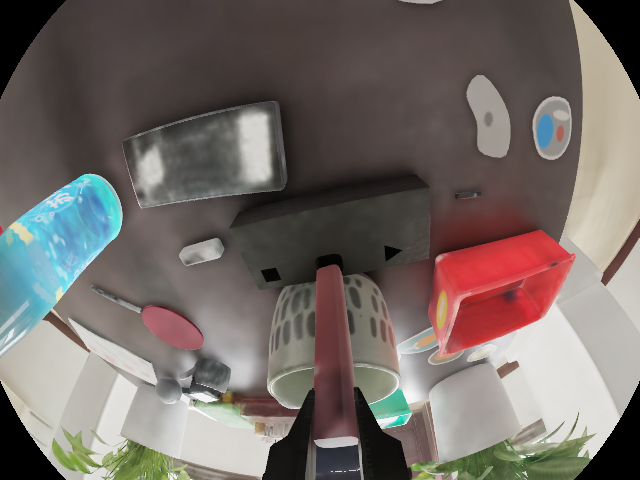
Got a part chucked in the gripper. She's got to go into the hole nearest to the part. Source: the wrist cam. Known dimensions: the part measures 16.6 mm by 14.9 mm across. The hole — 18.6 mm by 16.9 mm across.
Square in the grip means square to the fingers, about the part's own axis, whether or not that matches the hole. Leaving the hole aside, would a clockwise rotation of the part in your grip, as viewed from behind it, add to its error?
No

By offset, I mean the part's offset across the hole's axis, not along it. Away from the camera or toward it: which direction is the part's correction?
Toward the camera.

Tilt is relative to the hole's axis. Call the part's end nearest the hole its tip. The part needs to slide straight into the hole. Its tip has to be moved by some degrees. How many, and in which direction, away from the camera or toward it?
6 degrees, toward the camera.

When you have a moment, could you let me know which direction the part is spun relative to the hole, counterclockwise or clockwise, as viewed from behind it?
Counterclockwise

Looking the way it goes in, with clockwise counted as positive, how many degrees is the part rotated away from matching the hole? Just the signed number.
-6

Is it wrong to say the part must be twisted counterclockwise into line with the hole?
Yes
